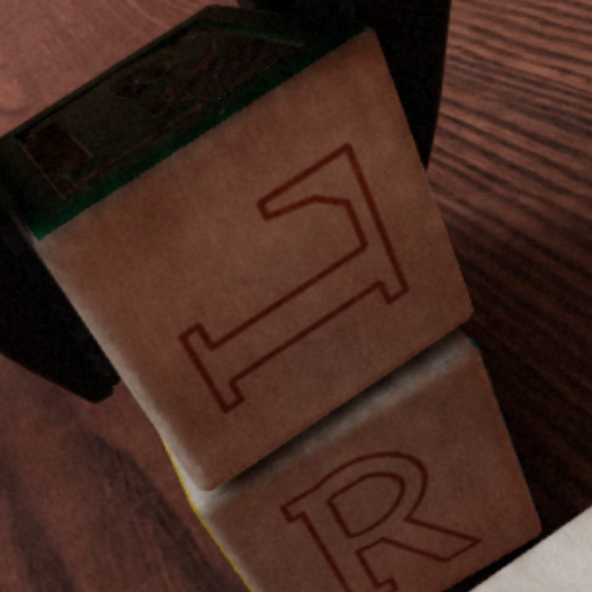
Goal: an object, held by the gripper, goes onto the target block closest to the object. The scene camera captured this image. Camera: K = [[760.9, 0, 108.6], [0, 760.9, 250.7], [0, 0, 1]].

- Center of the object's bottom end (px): (268, 335)
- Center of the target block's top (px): (268, 339)
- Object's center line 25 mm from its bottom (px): (164, 139)
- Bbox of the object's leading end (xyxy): [111, 216, 483, 504]
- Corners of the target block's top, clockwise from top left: (115, 339), (324, 215), (482, 340), (190, 511)
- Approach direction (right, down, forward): [0.47, 0.75, 0.46]
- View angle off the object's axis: 53°
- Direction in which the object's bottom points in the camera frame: [0.47, 0.77, 0.44]
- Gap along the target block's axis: 0.04 cm
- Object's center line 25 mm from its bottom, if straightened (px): (166, 141)
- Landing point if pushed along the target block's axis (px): (269, 338)

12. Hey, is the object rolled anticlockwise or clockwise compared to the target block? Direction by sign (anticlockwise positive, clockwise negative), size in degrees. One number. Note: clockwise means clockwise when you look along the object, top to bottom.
5

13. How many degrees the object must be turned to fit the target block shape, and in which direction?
5° clockwise

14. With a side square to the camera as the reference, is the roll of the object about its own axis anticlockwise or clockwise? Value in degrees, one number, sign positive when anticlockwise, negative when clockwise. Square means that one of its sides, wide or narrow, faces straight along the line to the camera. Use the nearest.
12

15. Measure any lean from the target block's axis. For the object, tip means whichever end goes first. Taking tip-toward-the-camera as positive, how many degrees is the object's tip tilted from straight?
2 degrees

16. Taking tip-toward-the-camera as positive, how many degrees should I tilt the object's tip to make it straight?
-2 degrees

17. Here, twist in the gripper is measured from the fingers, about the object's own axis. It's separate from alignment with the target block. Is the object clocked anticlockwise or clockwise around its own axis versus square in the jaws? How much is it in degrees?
Anticlockwise, 7°
